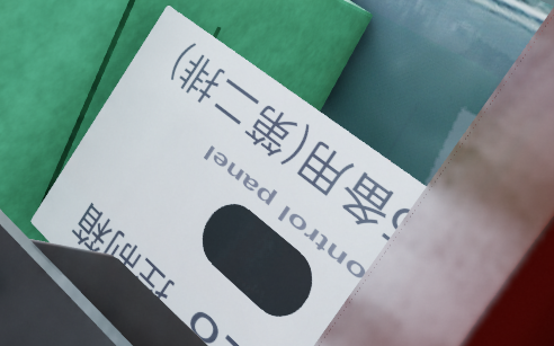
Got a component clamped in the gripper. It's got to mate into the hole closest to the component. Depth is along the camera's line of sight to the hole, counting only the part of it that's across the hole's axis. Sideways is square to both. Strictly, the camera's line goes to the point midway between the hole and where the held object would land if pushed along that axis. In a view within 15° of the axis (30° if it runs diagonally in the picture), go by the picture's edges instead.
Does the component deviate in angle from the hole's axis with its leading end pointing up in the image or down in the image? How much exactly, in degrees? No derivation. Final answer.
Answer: 1° down

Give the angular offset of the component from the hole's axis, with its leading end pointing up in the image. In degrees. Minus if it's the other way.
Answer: -1

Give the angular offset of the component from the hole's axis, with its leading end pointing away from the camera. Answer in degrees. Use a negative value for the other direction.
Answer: 1

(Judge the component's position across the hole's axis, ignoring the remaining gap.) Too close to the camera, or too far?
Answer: Too close.

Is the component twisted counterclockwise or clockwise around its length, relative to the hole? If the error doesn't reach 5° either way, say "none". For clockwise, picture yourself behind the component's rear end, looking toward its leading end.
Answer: clockwise

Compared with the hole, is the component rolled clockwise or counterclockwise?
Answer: clockwise

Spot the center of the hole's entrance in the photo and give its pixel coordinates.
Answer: (82, 113)

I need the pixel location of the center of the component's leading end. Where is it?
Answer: (98, 115)

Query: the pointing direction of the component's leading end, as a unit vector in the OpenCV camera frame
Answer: [-0.71, -0.56, 0.43]

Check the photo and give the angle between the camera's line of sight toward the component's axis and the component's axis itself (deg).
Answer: 45

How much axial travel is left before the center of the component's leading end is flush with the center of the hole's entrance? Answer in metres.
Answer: 0.010 m

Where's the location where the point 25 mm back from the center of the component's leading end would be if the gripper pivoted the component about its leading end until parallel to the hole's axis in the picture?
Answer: (146, 159)

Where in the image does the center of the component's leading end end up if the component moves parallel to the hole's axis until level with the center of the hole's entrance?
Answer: (80, 98)
